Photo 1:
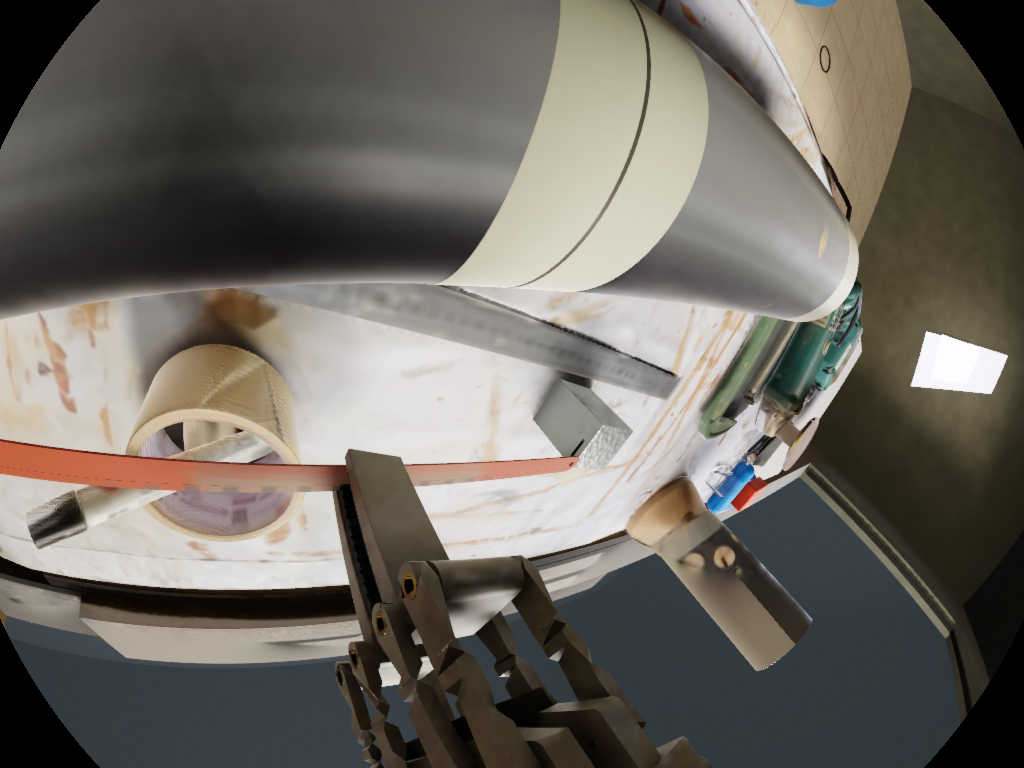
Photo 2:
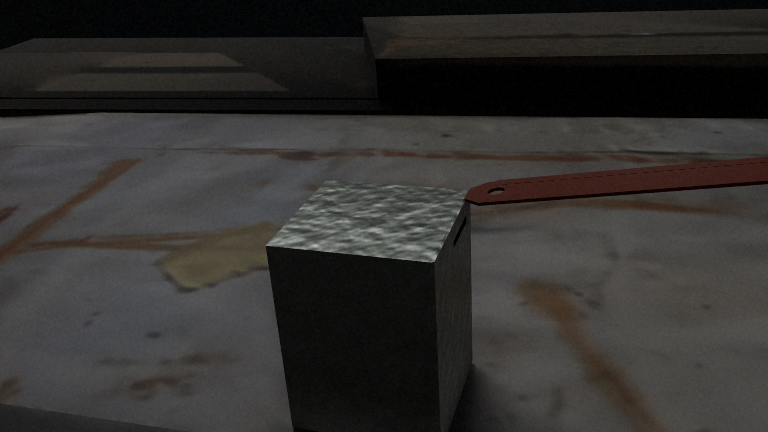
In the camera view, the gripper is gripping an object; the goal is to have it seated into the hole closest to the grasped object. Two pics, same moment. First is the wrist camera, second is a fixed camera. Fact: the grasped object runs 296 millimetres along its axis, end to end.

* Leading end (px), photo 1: (576, 462)
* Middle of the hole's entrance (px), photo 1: (577, 448)
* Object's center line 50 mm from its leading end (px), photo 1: (530, 467)
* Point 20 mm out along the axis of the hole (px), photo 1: (557, 446)
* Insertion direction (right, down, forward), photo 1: [0.73, 0.20, 0.65]
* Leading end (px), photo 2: (467, 194)
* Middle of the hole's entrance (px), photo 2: (460, 231)
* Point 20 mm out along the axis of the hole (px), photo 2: (546, 239)
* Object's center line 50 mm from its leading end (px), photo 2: (694, 176)
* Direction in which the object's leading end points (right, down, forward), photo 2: [-0.92, 0.07, 0.39]
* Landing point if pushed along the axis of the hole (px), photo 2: (465, 194)
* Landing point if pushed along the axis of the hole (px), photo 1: (577, 462)
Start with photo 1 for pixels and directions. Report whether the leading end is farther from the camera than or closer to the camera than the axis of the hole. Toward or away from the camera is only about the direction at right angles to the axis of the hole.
Closer
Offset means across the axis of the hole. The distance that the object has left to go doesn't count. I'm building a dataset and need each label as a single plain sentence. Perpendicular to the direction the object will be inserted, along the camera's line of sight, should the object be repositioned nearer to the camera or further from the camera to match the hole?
It should be repositioned further from the camera.
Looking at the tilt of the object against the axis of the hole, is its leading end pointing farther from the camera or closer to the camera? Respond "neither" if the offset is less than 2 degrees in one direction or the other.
Farther
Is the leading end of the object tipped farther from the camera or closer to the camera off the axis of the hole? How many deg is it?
Farther, 8.7 degrees
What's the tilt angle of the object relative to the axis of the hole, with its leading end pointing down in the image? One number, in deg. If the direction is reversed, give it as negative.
-5.1
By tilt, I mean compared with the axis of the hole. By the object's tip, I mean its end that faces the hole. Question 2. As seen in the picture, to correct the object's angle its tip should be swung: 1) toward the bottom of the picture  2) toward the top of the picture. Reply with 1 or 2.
1
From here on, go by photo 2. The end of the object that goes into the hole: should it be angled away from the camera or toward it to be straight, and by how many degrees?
Toward the camera, 5.6°
